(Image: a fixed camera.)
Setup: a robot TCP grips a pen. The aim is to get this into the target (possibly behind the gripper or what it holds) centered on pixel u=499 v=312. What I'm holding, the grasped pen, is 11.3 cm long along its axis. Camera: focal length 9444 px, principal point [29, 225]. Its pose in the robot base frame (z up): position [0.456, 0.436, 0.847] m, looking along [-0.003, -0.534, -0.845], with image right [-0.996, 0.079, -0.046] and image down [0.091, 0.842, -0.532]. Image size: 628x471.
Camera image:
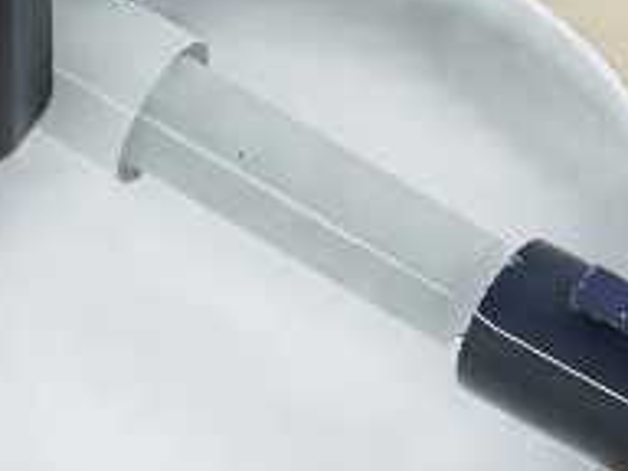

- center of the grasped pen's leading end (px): [472, 293]
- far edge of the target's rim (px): [517, 322]
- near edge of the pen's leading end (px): [459, 286]
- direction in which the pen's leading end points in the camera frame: [0.83, 0.49, -0.28]
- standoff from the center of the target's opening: 3.0 mm
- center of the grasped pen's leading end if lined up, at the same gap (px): [464, 293]
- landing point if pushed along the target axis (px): [506, 312]

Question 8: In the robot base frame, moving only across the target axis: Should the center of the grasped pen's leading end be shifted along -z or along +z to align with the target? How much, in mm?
+z, 1.3 mm

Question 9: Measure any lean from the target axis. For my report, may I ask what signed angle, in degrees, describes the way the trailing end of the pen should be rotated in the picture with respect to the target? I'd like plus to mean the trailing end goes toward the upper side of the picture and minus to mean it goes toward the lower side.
-2°

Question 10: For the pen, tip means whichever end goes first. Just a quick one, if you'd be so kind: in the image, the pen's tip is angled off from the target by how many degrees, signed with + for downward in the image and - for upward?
+2°

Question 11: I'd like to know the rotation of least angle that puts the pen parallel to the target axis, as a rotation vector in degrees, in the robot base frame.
[2, 3, 0]

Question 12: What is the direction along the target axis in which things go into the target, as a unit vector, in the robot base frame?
[-0.78, 0.63, 0.00]

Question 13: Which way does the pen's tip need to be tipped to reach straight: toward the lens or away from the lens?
Toward the lens, by 3°.

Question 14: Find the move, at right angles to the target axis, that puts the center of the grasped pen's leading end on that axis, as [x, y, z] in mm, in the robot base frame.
[0.6, 0.8, 1.3]

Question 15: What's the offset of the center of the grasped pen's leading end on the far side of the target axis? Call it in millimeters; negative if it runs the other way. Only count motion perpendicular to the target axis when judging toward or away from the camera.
1.6
